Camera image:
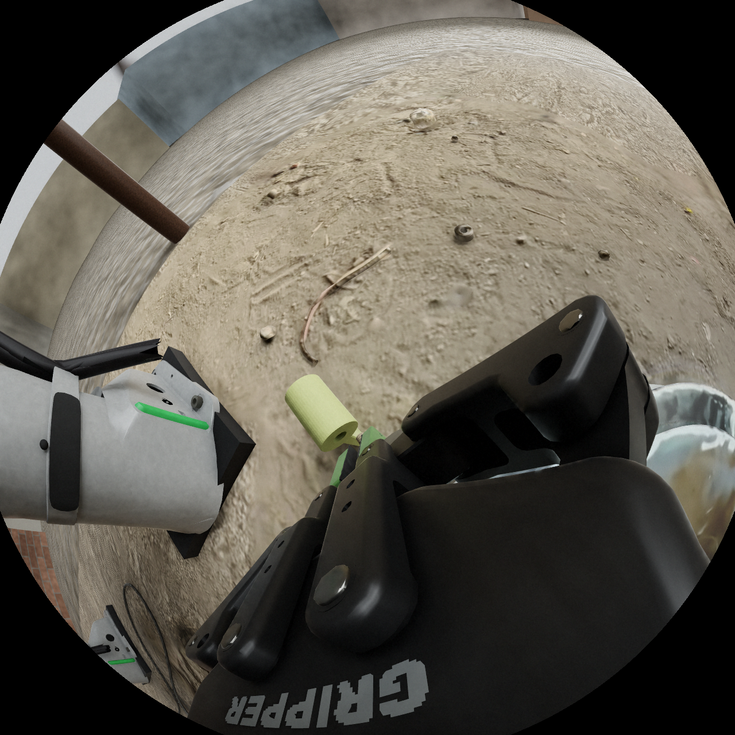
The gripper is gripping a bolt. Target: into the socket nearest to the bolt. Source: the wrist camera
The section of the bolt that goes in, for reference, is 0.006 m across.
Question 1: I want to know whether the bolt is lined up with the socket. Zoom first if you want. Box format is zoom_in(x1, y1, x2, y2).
zoom_in(310, 360, 410, 460)
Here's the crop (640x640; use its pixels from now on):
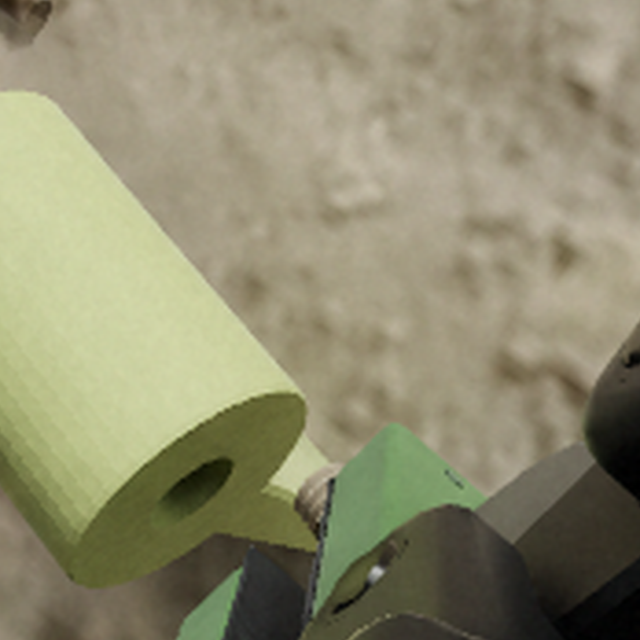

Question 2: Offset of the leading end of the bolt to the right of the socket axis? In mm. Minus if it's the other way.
+8.5

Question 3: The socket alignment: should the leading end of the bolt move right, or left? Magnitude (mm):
left, 8.5 mm

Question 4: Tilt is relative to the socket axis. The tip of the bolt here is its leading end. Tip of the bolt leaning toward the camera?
No

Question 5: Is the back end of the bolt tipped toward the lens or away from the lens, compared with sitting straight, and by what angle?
Toward the lens, 11°

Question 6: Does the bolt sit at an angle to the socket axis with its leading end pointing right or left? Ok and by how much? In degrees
right, 4 degrees

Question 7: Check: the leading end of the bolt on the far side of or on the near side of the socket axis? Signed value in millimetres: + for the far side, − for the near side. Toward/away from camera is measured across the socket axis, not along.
-3.1

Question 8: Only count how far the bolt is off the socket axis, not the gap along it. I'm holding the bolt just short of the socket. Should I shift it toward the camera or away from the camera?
I should shift it away from the camera.
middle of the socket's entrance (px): (191, 493)
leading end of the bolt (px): (322, 483)
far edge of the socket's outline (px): (203, 505)
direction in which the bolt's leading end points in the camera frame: [-0.54, -0.58, 0.61]
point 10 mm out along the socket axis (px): (267, 584)
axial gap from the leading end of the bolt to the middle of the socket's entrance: 7.4 mm
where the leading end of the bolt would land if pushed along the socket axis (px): (264, 416)
